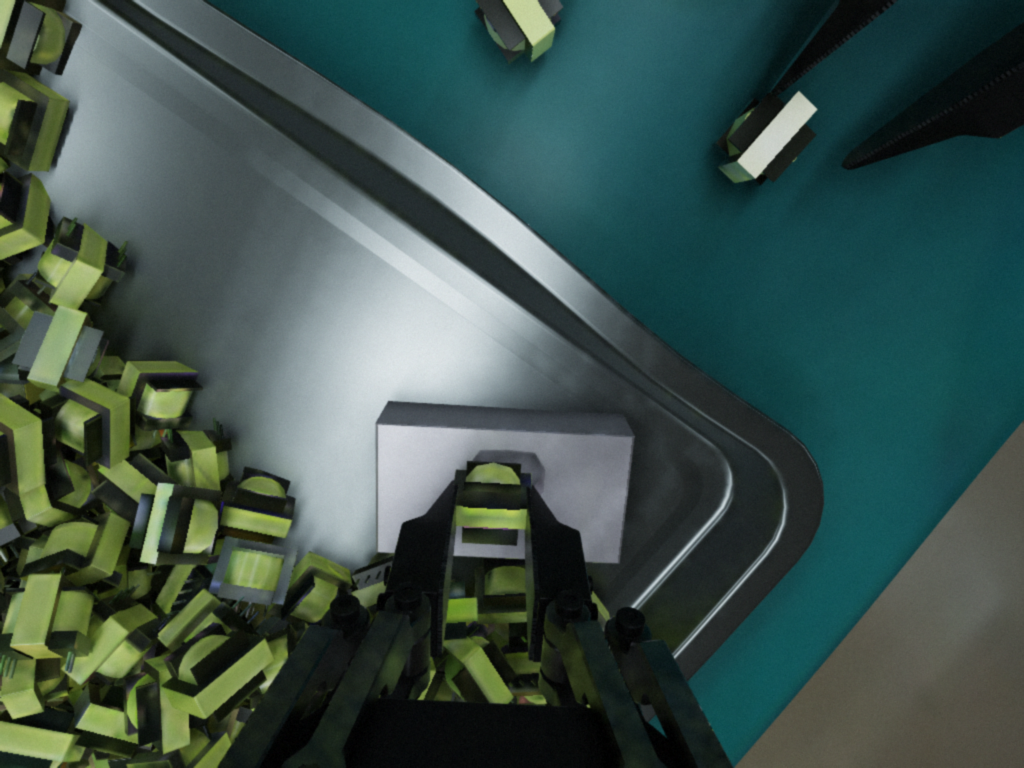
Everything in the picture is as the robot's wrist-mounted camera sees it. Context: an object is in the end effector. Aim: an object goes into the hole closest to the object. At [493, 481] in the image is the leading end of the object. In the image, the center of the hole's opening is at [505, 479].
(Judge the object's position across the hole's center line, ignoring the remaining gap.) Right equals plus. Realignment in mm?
4.2 mm

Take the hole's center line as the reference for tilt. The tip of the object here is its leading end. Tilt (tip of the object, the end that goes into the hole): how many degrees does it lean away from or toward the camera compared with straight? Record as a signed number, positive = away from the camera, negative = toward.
-10°

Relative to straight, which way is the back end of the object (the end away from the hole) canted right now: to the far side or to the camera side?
Far side

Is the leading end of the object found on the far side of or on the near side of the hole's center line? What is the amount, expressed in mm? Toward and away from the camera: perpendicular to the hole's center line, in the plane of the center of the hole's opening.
near side, 0.5 mm

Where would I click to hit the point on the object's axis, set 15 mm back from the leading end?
[491, 510]

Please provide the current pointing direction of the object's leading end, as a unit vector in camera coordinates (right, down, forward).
[0.01, -0.45, 0.89]

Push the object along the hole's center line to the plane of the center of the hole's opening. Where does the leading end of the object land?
[493, 477]
